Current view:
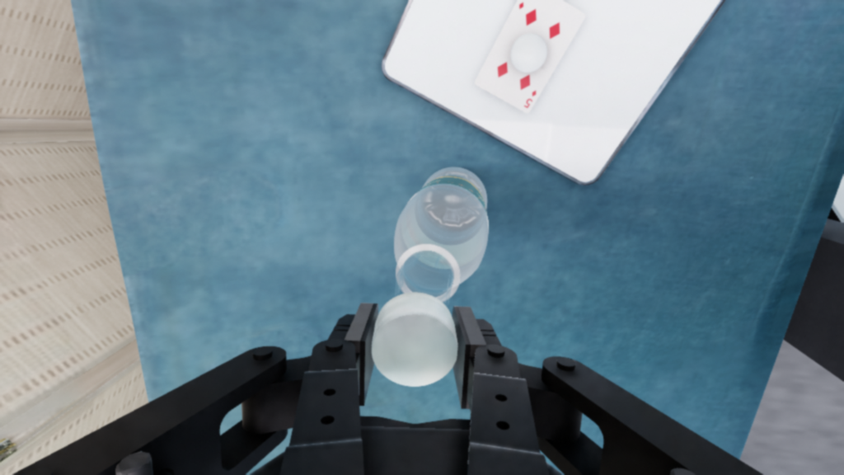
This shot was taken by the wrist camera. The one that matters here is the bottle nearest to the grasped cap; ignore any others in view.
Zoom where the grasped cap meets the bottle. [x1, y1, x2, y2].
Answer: [350, 250, 520, 420]
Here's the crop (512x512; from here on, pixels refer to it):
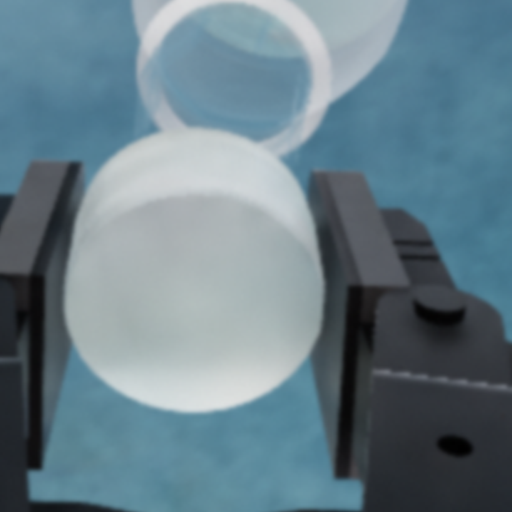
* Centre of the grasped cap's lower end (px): (194, 230)
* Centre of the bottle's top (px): (217, 120)
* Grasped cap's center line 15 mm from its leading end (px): (194, 300)
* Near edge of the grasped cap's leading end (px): (229, 131)
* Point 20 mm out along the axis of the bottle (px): (194, 184)
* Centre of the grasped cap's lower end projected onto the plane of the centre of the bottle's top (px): (214, 169)
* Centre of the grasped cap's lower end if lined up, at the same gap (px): (196, 176)
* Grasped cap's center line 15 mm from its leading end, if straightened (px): (173, 293)
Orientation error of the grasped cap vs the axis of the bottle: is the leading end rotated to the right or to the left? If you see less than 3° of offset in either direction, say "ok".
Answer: Left
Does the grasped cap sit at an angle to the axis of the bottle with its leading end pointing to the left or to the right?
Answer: Left
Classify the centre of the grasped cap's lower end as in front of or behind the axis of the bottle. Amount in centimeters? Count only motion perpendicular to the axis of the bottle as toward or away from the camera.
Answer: Behind, 0.76 cm
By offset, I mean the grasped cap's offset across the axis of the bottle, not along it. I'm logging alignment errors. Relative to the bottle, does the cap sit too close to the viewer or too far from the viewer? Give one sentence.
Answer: It sits too far from the viewer.
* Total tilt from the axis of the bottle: 9.9°
